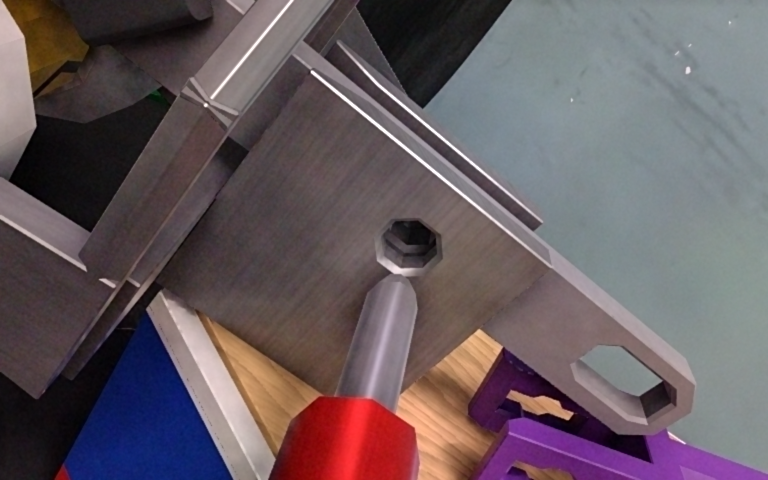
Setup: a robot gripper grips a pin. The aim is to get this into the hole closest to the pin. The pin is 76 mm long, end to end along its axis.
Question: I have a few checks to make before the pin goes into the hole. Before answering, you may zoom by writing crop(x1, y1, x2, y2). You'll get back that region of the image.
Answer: crop(300, 130, 570, 400)
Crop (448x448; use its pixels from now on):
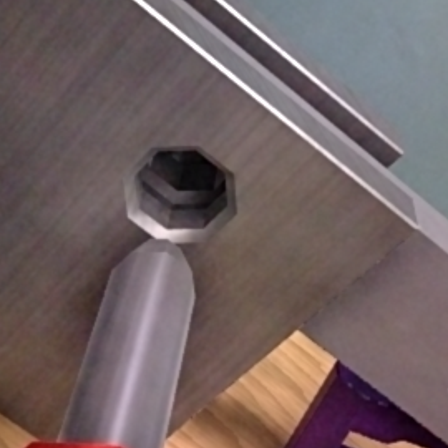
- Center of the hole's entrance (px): [180, 195]
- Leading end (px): [161, 253]
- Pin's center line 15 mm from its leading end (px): [135, 352]
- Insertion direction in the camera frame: [0.13, -0.49, 0.86]
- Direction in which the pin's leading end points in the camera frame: [0.18, -0.55, 0.82]
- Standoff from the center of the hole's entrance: 1 mm
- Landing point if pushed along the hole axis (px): [163, 246]
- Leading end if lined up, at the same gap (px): [179, 202]

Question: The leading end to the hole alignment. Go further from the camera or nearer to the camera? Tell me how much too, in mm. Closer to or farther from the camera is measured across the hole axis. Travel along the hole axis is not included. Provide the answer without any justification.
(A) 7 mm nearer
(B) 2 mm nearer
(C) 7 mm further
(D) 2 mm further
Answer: A

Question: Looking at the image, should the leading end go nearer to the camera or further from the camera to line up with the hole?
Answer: Nearer

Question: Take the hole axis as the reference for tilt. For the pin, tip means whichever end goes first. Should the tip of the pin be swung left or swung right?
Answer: It should be swung left.

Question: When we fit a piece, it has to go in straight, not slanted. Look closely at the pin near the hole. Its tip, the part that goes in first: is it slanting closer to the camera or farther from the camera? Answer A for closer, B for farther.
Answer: A

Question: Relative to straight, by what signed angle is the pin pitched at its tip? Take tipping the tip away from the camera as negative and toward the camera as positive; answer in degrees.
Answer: +4°

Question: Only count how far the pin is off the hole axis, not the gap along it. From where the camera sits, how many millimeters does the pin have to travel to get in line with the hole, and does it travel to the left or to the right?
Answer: 1 mm, to the right

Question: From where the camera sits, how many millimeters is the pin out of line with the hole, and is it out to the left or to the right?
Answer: 1 mm, to the left
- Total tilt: 5°
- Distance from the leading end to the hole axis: 7 mm
